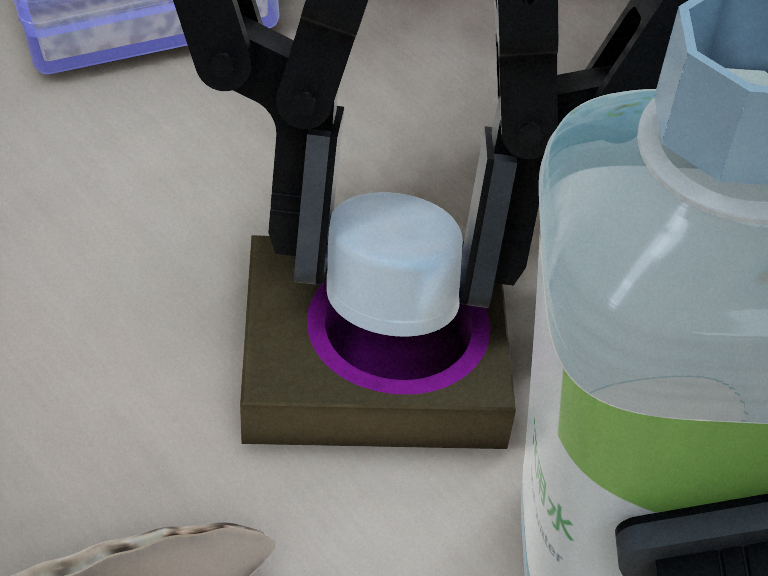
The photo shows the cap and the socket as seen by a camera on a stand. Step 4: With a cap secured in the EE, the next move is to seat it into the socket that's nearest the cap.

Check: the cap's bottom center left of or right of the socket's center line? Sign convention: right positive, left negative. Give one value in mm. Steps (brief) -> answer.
Bottom at [392, 295], socket at [398, 322]
Gap along the axis ≈ 5.3 mm
Pushed straight in, it lands at [391, 310]
Its miss has a component of 8.6 px left
Scale that way ≈ 4.14 px/mm
Offset = 8.6 / 4.14 = 2.1 mm
Answer: -2.1
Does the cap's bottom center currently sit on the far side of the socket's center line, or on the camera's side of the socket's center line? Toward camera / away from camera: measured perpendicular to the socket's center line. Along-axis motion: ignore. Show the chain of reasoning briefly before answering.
Bottom at [392, 295], socket at [398, 322]
Gap along the axis ≈ 5.3 mm
Pushed straight in, it lands at [391, 310]
Its miss has a component of 11.4 px away from the camera
Scale that way ≈ 3.15 px/mm
Offset = 11.4 / 3.15 = 3.6 mm
Answer: far side
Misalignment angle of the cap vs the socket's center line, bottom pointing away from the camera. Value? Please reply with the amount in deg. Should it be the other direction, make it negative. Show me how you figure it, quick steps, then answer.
If it were straight, the cap would be seen about 41° from end-on
It's seen about 54° from end-on
Its back end leans 54 - 41 = 13° away from the camera, so its bottom points towards the camera
Answer: -13
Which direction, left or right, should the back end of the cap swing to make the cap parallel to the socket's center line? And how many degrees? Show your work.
Bottom at [392, 295]
20 mm back along its center line: [403, 226]
If it were straight, that would be at [398, 238]
The difference has a component of 3.7 px right
At about 4.35 px/mm, that's 3.7 / 4.35 = 0.9 mm
Its back end leans asin(0.9 / 20) = 3° that way, so its bottom points left
Answer: 3° left
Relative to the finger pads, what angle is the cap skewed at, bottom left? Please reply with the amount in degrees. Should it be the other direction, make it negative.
0
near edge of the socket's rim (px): [392, 380]
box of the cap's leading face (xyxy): [326, 257, 458, 337]
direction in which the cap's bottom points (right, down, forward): [-0.12, 0.81, 0.58]
